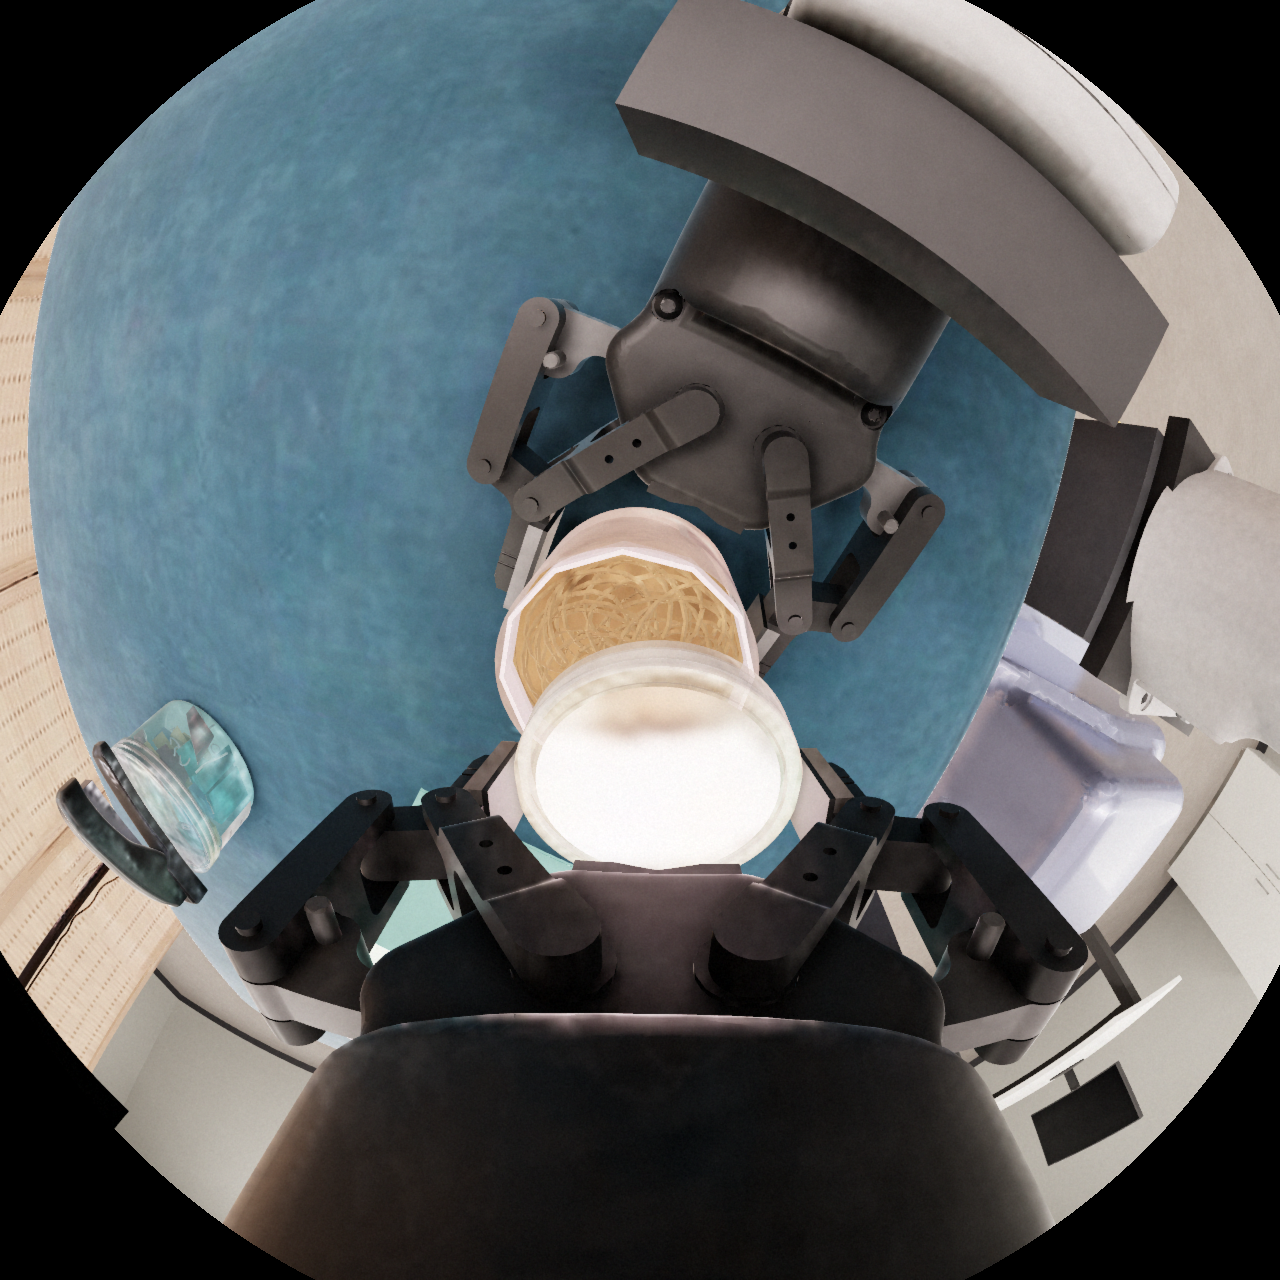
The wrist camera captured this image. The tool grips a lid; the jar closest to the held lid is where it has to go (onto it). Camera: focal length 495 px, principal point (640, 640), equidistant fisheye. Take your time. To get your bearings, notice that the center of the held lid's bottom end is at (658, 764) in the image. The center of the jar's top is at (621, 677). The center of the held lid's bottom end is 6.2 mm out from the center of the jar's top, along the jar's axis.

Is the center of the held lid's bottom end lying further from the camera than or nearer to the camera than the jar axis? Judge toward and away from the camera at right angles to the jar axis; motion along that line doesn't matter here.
Further

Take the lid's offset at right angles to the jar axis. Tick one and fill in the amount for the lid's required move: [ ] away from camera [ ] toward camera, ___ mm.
Toward camera, 26.6 mm

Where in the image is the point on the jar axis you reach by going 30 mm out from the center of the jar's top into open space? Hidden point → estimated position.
(616, 736)

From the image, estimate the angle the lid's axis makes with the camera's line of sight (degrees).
38 deg

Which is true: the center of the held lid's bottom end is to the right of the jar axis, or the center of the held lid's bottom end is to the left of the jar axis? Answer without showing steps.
Right

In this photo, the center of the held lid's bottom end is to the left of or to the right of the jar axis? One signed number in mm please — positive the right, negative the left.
+11.5

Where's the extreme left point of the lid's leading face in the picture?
(525, 757)

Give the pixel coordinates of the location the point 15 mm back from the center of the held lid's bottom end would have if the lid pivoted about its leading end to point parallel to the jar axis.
(659, 796)

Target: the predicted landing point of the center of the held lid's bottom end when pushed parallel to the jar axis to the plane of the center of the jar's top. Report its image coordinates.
(657, 752)

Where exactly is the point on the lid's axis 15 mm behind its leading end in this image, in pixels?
(657, 796)

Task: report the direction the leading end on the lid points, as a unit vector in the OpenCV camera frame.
[0.04, -0.40, 0.92]

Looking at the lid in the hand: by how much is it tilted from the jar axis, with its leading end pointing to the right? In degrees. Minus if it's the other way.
+2
